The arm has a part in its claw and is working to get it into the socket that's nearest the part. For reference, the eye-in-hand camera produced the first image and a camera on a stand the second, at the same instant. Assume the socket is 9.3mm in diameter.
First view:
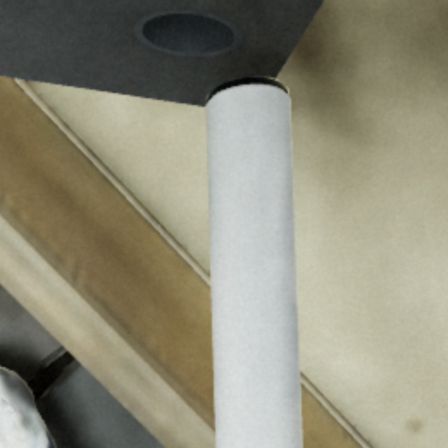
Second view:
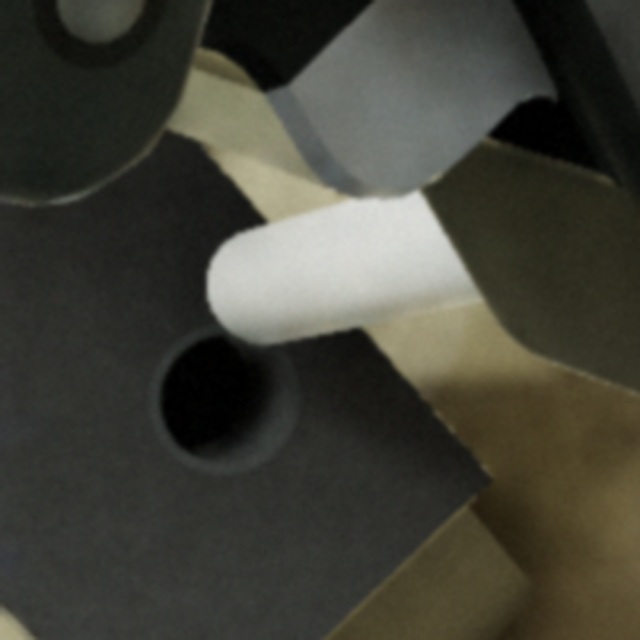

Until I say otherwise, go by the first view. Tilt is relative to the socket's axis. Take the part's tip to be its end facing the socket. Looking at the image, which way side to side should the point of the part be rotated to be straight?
Right

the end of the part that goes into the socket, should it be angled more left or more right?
right

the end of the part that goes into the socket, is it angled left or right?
left

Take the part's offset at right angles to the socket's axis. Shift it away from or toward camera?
Away

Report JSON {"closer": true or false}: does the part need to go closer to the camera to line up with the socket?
{"closer": false}

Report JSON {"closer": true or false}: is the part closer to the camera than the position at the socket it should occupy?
{"closer": true}

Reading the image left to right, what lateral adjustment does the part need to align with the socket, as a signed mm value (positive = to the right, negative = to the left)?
-6.6 mm

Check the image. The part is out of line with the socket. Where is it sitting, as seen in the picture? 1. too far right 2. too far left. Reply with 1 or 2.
1

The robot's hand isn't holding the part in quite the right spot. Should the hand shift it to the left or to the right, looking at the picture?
It should shift it to the left.
